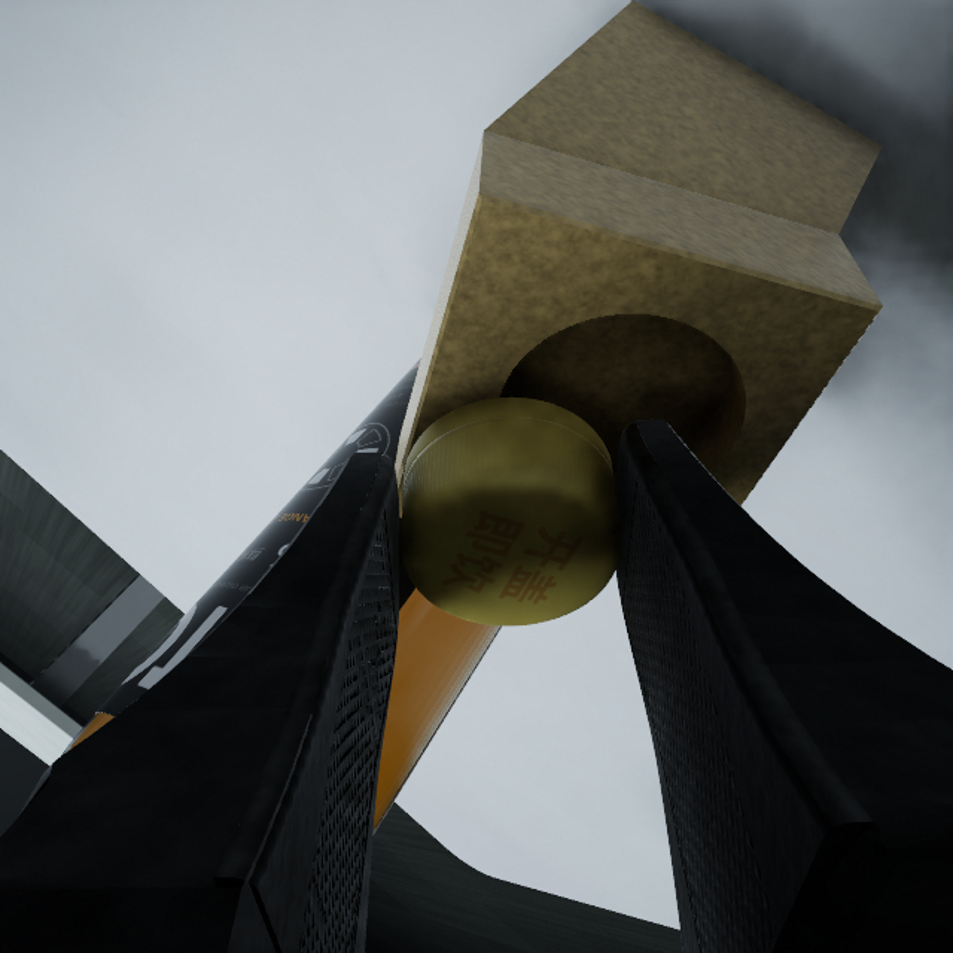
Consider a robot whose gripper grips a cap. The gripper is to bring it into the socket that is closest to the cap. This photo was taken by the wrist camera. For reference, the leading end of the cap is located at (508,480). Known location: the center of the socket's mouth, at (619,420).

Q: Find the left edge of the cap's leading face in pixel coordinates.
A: (405,489)
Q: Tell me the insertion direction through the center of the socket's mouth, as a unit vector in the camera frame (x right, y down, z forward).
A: [0.04, -0.68, 0.73]
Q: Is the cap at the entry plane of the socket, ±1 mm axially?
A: Yes
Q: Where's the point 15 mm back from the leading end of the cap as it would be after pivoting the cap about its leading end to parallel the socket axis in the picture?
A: (507,555)
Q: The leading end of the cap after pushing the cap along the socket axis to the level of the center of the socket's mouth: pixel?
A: (508,476)
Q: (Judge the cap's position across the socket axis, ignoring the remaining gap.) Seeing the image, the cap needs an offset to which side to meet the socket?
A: The right
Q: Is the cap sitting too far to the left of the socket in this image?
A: Yes
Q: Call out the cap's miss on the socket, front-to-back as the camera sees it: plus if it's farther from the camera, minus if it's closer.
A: +9.4 mm
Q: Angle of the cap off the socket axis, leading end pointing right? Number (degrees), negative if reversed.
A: -3
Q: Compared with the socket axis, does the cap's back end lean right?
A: Yes
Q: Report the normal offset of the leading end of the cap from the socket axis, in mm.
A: 19.1 mm
